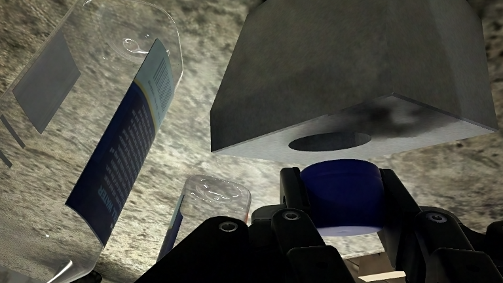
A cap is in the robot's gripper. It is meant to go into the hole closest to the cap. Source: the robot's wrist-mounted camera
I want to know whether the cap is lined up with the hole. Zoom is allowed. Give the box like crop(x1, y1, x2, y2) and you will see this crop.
crop(240, 100, 420, 280)
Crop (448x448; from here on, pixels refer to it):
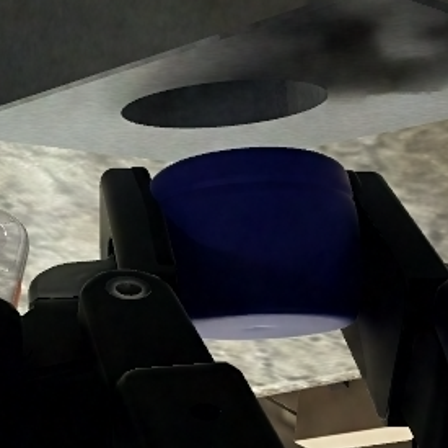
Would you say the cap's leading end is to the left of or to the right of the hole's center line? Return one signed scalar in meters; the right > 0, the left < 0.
0.002
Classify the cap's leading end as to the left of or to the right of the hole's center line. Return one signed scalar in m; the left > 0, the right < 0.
-0.002
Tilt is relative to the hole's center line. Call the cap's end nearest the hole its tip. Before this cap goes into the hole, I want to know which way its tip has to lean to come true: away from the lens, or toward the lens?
Toward the lens
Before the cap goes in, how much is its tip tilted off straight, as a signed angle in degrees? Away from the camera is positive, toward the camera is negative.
+7°
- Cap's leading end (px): [244, 174]
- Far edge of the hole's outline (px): [225, 126]
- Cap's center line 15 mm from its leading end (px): [254, 271]
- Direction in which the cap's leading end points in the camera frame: [-0.02, -0.93, 0.35]
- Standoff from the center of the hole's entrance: 0.011 m
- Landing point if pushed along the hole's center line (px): [238, 103]
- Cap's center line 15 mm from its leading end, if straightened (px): [254, 273]
